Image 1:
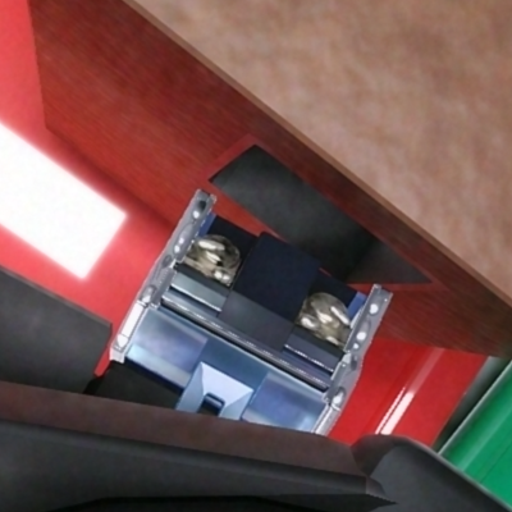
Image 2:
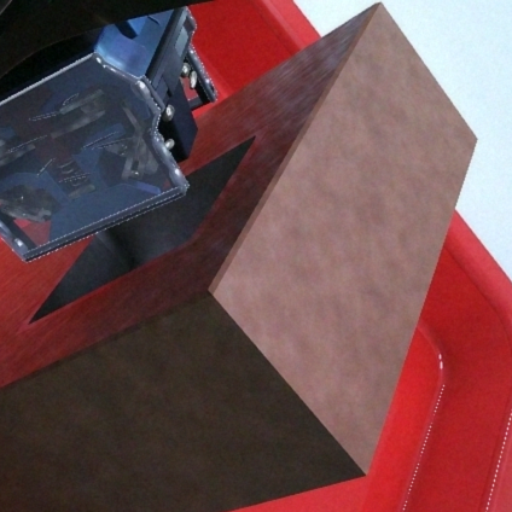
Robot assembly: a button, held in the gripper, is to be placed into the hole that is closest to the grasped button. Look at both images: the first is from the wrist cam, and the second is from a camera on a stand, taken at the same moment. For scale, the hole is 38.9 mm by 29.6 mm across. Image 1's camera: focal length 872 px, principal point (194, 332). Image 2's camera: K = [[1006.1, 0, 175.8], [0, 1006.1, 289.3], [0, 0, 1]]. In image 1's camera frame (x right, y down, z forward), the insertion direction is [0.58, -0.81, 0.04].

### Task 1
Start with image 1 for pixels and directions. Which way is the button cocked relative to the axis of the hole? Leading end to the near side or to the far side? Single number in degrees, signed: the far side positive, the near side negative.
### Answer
8.8
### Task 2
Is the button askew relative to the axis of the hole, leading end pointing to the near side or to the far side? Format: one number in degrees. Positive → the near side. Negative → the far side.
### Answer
-8.8
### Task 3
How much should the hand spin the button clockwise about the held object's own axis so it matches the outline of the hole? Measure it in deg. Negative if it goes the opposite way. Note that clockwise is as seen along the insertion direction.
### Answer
8.7
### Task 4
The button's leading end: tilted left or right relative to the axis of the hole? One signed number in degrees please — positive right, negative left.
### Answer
-7.7
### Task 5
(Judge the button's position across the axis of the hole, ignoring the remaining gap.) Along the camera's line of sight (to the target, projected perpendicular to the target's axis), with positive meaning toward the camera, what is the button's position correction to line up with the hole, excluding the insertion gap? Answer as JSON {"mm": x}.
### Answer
{"mm": -4.1}
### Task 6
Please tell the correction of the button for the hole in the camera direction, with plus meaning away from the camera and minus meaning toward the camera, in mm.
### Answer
+4.1 mm
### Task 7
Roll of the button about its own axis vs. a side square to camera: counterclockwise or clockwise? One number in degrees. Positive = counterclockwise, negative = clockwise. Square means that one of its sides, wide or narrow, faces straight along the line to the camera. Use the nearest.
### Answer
-3.5
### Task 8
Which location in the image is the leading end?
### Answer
(274, 268)
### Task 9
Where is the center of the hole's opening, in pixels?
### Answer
(306, 225)
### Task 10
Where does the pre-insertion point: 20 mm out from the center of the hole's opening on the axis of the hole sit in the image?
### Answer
(227, 334)
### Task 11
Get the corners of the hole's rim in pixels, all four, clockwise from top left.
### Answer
(206, 180), (255, 142), (436, 283), (342, 284)
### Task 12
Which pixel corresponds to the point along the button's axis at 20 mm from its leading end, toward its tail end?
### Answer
(210, 390)
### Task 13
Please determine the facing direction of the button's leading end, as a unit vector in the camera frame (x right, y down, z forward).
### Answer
[0.46, -0.86, 0.20]
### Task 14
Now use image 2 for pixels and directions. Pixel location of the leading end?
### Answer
(124, 177)
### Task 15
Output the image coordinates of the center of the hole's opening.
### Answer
(140, 231)
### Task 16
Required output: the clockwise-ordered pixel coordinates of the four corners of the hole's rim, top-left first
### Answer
(102, 224), (259, 132), (190, 239), (24, 327)
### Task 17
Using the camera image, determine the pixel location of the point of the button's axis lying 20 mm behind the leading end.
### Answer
(47, 74)
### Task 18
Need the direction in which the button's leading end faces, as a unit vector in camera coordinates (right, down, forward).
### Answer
[0.53, 0.70, 0.47]
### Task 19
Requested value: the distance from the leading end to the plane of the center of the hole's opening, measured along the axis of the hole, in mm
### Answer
8.6 mm
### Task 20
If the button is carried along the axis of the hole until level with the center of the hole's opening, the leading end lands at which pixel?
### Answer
(159, 218)
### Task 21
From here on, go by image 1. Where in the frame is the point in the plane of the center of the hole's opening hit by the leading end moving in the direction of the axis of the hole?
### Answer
(309, 219)
